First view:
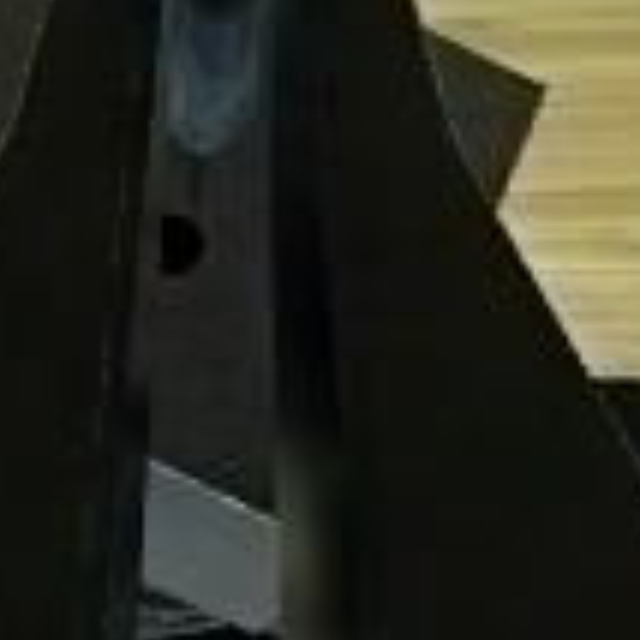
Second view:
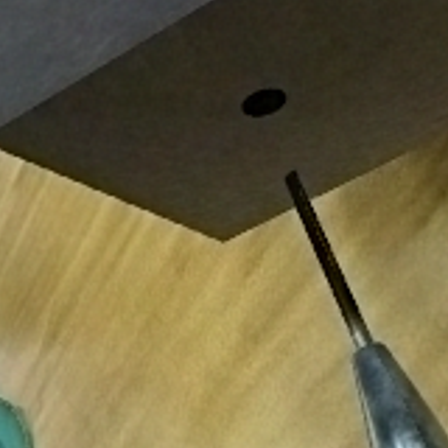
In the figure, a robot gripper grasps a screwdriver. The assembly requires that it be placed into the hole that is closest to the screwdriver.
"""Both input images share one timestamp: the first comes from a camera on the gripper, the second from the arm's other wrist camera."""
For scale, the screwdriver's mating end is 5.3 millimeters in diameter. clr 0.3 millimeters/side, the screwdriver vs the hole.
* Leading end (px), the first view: [194, 206]
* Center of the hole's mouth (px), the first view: [172, 244]
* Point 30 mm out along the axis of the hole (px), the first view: [251, 127]
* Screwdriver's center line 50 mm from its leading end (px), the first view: [213, 31]
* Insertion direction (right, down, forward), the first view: [-0.16, 0.33, 0.93]
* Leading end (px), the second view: [289, 174]
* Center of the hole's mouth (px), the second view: [264, 103]
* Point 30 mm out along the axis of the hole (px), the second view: [336, 320]
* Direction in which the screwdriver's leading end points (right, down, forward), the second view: [-0.36, -0.76, 0.55]
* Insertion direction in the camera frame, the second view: [-0.31, -0.88, 0.37]
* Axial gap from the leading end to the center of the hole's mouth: 11 mm
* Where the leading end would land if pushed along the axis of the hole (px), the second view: [264, 100]
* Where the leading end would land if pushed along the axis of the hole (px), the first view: [168, 246]
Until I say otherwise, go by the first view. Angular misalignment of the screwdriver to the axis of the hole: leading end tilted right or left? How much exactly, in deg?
Right, 11°
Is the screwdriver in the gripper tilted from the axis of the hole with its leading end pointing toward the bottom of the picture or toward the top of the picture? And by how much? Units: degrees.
Up, 6°
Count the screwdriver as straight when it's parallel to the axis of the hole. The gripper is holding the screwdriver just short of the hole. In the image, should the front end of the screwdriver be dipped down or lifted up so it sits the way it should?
down
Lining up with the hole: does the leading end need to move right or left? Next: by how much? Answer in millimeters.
0 mm
